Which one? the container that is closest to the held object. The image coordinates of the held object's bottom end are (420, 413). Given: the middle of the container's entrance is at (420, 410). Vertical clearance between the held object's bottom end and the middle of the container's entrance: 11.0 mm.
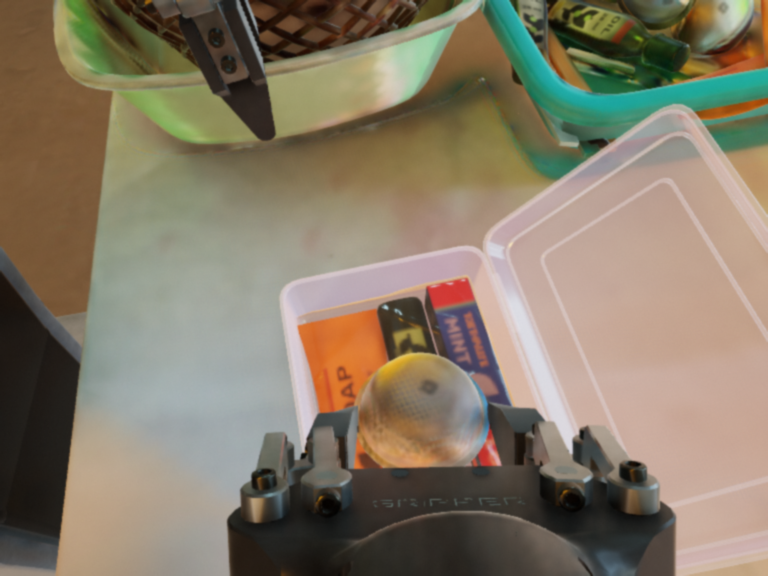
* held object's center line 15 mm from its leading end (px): (421, 394)
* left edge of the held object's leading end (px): (354, 404)
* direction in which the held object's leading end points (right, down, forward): [0.02, 0.68, 0.74]
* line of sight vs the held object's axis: 30°
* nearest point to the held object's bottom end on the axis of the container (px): (421, 402)
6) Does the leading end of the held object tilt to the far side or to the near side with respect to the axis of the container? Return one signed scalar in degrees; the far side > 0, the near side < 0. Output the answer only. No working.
-13
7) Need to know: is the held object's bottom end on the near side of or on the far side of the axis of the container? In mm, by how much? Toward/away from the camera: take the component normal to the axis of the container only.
4.4 mm to the near side
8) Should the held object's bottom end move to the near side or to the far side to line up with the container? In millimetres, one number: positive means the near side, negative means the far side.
-4.4
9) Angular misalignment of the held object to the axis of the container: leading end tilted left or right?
right
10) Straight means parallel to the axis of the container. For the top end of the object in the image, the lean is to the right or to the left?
left
